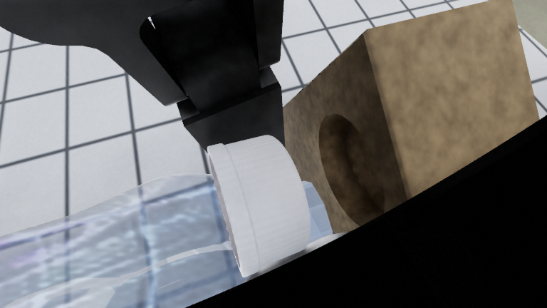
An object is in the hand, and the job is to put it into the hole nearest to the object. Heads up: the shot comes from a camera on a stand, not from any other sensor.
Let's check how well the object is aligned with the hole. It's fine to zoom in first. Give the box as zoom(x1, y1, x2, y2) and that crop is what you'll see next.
zoom(200, 18, 490, 308)
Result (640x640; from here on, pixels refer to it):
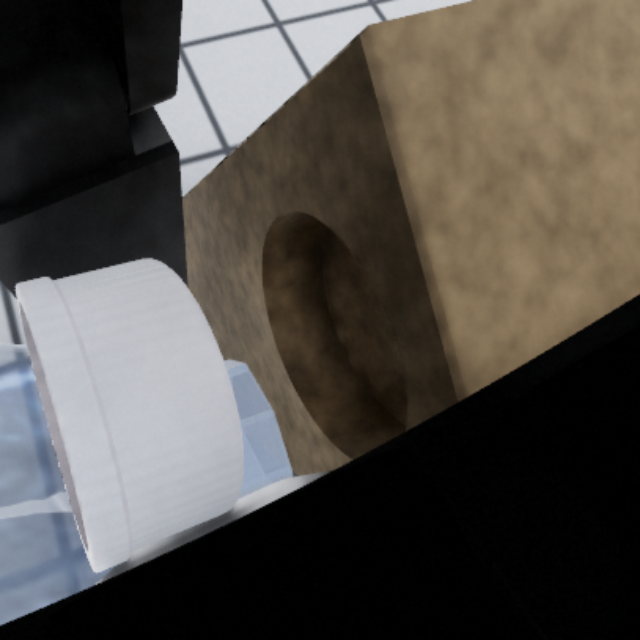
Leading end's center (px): (185, 380)
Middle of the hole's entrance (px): (319, 338)
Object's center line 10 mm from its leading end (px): (106, 405)
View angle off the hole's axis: 66°
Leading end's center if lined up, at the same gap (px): (188, 381)
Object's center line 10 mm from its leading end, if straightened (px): (106, 406)
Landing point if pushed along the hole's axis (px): (312, 337)
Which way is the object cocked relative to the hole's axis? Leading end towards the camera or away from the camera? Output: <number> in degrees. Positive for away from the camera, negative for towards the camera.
8
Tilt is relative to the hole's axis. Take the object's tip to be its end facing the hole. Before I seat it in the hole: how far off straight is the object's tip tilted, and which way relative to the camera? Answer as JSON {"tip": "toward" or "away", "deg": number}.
{"tip": "away", "deg": 8}
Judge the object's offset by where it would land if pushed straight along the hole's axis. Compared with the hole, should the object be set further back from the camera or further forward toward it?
Further forward
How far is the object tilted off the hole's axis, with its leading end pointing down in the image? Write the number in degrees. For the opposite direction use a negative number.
1
